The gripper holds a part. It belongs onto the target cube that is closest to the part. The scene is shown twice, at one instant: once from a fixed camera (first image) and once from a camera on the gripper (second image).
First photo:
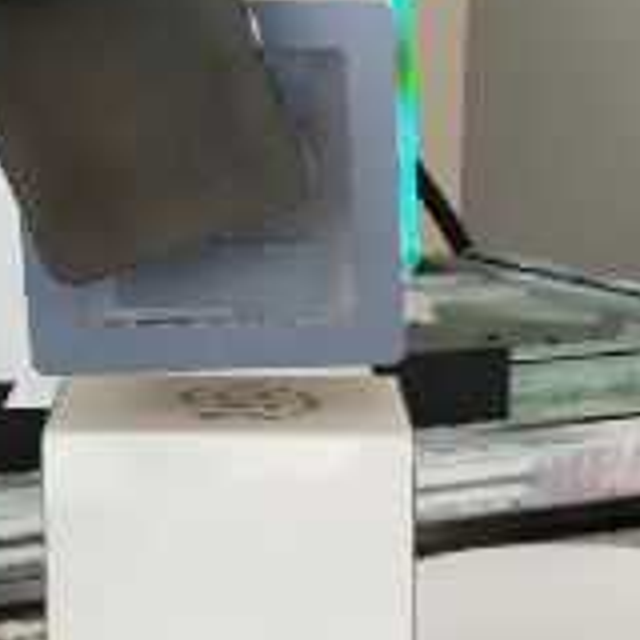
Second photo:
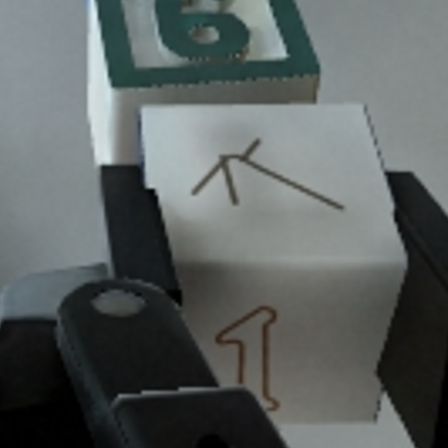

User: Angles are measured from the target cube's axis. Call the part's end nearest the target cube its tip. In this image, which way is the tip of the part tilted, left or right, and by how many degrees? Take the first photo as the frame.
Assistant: Right, 3 degrees

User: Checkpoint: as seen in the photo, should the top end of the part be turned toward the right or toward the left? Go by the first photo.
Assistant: right

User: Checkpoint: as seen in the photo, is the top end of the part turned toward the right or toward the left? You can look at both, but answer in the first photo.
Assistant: left

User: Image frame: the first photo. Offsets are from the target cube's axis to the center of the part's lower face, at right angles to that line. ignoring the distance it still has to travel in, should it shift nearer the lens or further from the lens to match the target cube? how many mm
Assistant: nearer the lens, 3 mm

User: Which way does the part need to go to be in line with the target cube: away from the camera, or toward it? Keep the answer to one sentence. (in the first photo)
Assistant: It needs to go toward the camera.

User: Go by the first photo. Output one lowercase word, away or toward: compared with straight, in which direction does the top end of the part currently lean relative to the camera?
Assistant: toward

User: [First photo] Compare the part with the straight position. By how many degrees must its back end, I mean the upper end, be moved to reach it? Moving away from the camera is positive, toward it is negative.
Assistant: +4°

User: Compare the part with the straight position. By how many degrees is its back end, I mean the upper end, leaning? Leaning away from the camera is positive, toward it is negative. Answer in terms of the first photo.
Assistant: -4°
